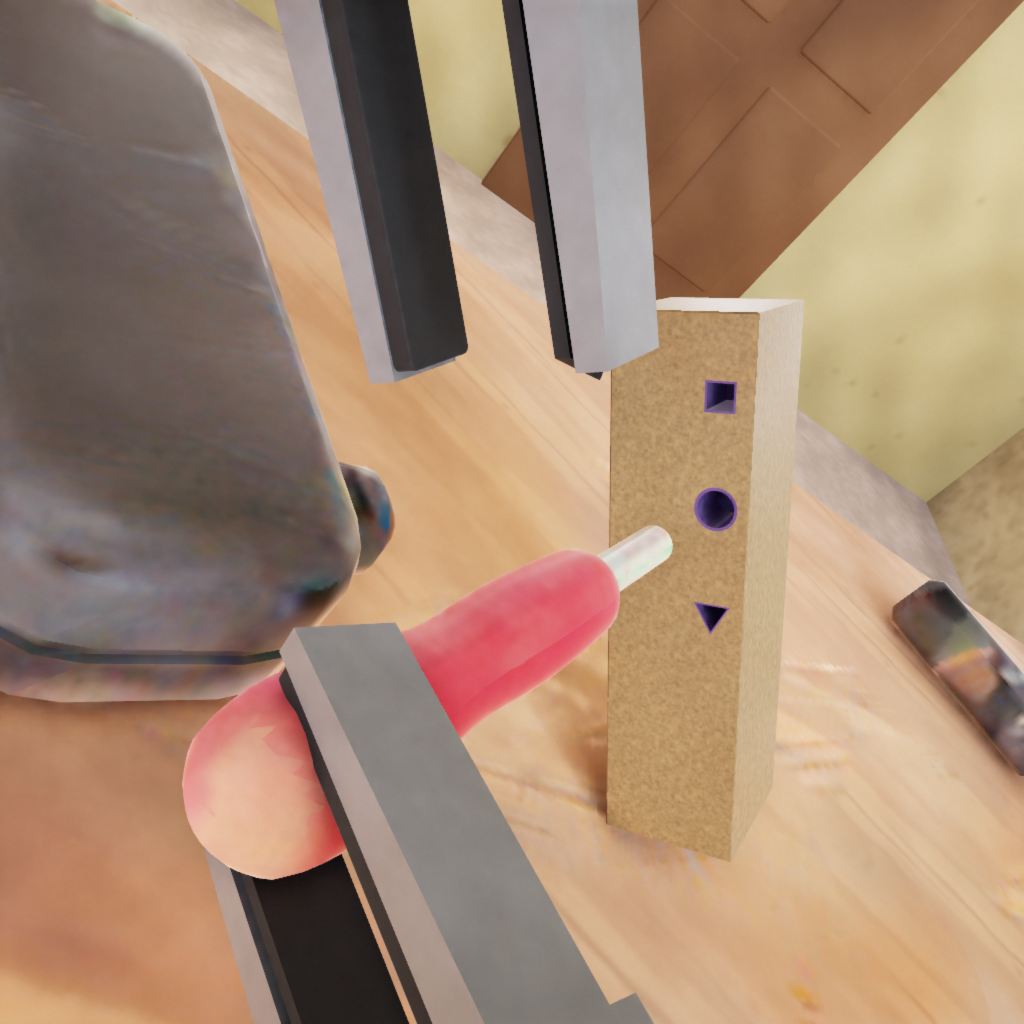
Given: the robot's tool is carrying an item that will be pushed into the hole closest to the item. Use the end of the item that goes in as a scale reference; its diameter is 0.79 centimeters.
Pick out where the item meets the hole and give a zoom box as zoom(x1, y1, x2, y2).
zoom(580, 430, 780, 630)
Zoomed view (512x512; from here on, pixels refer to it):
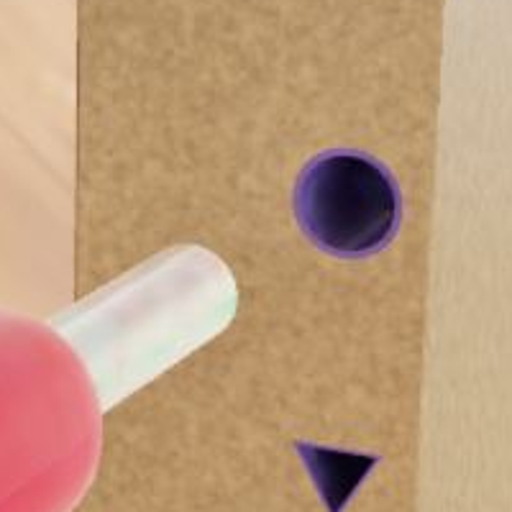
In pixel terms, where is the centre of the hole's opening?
(347, 203)
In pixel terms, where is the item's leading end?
(192, 291)
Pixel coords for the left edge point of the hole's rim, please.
(299, 196)
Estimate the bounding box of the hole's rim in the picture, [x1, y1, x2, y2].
[300, 155, 394, 251]
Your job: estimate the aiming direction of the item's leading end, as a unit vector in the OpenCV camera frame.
[0.52, -0.22, 0.83]
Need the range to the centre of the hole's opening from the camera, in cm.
22.8 cm
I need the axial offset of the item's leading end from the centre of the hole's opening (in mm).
35 mm
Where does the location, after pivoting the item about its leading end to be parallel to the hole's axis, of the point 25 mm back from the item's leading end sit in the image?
(58, 391)
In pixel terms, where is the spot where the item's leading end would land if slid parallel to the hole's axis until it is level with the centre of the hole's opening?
(336, 182)
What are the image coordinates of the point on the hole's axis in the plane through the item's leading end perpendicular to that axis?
(203, 314)
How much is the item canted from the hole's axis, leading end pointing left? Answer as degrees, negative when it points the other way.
-1
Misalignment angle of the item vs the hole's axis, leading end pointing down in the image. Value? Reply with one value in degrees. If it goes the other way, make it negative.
2
